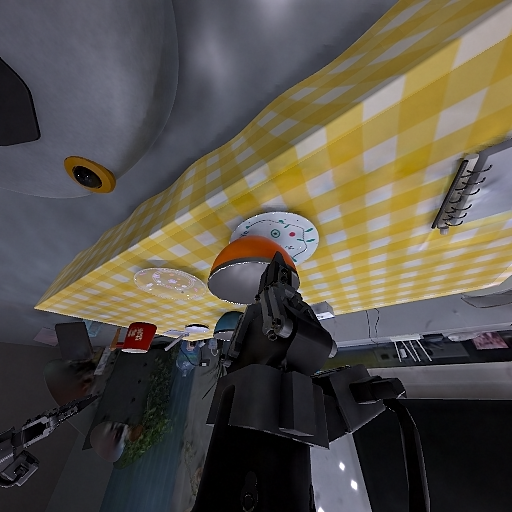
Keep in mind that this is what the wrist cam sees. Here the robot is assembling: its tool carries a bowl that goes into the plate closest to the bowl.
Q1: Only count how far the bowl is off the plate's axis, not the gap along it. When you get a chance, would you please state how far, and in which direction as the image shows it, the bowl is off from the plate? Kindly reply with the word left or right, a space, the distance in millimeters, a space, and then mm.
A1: left 32 mm
